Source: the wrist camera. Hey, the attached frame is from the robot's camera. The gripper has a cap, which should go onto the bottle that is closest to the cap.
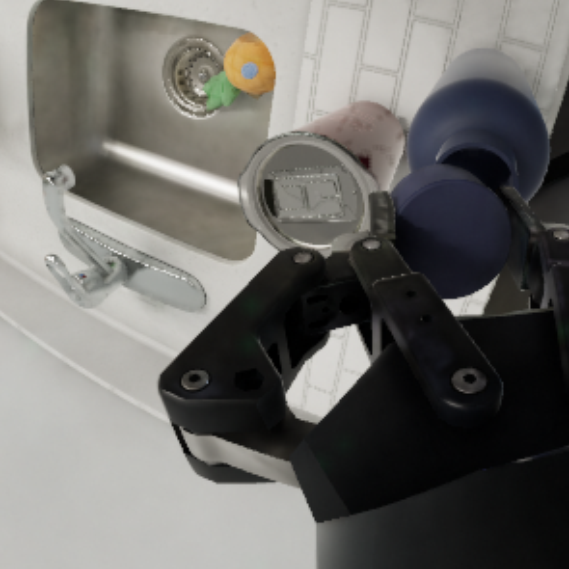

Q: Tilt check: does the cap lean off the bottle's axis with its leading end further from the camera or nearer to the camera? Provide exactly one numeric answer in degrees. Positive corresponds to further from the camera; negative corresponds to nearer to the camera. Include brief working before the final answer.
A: Leading end at (438, 218)
20 mm back along its center line: (448, 235)
If it were straight, that would be at (431, 243)
The difference has a component of 9.6 px nearer to the camera
At about 2.56 px/mm, that's 9.6 / 2.56 = 3.8 mm
Its back end leans asin(3.8 / 20) = 11° that way, so its leading end points further from the camera
Answer: +11
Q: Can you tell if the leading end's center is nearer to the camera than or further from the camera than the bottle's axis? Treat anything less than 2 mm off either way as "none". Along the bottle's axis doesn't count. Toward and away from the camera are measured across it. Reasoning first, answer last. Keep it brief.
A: Leading end at (438, 218), bottle at (473, 185)
Gap along the axis ≈ 17.1 mm
Pushed straight on, it lands at (443, 200)
Its miss has a component of 20.5 px further from the camera
Scale that way ≈ 2.26 px/mm
Offset = 20.5 / 2.26 = 9.1 mm
Answer: further
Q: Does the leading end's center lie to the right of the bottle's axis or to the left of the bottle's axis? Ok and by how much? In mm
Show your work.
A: Leading end at (438, 218), bottle at (473, 185)
Gap along the axis ≈ 17.1 mm
Pushed straight on, it lands at (443, 200)
Its miss has a component of 27.0 px to the left
Scale that way ≈ 2.44 px/mm
Offset = 27.0 / 2.44 = 11.1 mm
Answer: left, 11.1 mm
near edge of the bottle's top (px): (482, 142)
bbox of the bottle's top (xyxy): [429, 142, 518, 226]
